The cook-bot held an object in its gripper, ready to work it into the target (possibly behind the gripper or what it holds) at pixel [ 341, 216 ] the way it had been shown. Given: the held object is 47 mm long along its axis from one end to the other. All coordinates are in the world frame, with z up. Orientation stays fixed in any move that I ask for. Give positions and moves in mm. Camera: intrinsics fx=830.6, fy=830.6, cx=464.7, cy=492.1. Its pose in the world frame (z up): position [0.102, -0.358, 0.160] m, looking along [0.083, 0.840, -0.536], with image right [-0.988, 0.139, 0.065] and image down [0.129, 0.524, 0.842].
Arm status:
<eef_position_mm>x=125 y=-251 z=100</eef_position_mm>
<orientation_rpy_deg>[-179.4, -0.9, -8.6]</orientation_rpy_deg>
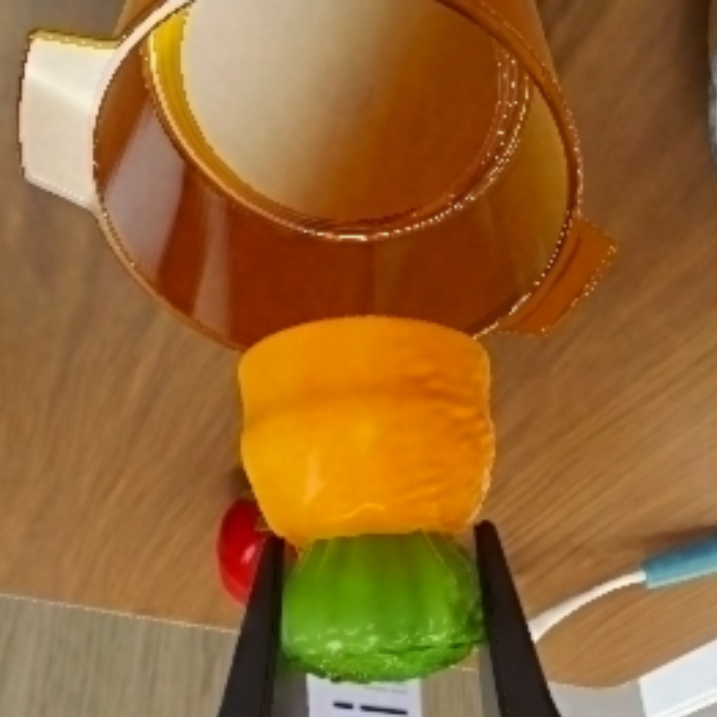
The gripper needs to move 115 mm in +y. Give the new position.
x=125 y=-136 z=100
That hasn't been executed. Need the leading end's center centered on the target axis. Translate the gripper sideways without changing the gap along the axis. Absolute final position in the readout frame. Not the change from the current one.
x=129 y=-252 z=100
